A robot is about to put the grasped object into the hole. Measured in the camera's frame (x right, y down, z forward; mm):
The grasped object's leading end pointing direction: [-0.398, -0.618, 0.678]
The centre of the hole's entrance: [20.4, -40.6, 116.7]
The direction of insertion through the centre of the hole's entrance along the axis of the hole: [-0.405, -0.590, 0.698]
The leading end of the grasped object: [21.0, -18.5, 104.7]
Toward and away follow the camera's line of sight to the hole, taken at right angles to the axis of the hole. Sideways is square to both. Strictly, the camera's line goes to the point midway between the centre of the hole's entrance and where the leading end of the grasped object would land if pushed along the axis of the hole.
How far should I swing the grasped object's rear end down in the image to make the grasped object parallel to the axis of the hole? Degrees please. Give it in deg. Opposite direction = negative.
-2

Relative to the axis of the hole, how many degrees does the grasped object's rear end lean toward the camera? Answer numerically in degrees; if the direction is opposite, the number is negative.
-1

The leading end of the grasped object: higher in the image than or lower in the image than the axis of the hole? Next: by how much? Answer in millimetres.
lower, 12.7 mm

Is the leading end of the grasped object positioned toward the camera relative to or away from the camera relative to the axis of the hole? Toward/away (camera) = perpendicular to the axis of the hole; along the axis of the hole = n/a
toward
